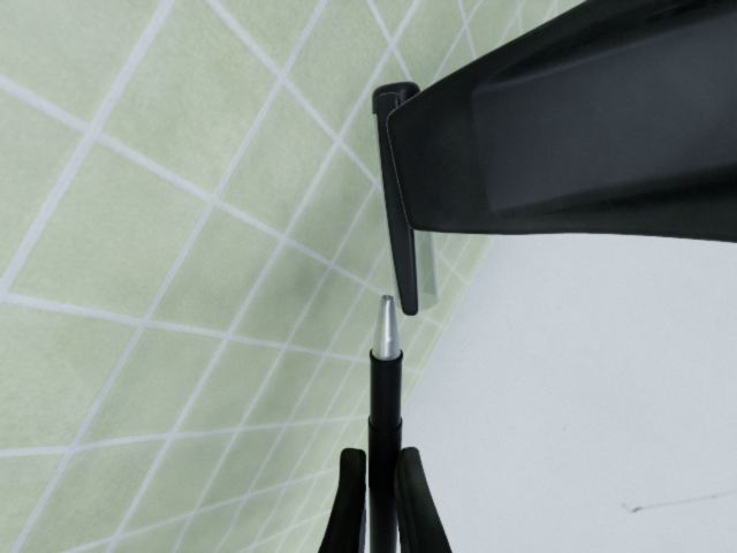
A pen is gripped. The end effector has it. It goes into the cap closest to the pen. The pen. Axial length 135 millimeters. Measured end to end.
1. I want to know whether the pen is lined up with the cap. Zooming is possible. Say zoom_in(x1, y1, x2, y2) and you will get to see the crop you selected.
zoom_in(300, 270, 470, 440)
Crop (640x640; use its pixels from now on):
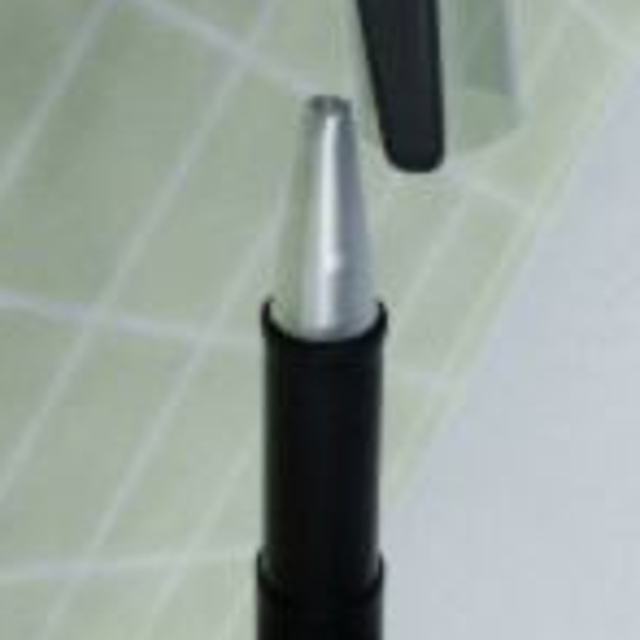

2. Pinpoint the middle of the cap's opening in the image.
(440, 119)

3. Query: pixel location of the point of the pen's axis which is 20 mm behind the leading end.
(322, 370)

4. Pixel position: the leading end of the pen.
(327, 103)

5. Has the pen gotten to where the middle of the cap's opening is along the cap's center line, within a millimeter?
Yes

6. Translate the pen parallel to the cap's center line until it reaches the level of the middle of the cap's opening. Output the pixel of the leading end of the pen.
(326, 95)

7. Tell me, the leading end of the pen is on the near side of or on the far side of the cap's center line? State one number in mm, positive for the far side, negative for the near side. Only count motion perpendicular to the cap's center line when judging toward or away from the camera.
5

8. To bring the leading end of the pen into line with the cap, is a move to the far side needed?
No

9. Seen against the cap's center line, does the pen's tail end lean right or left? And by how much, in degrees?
7.7° left

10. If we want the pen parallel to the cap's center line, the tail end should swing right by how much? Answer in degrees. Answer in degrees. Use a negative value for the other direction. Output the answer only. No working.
7.7

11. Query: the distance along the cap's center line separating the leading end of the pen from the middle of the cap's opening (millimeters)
1

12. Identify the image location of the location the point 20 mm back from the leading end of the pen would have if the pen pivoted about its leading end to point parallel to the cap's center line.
(362, 371)

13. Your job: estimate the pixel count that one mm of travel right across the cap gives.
17.1
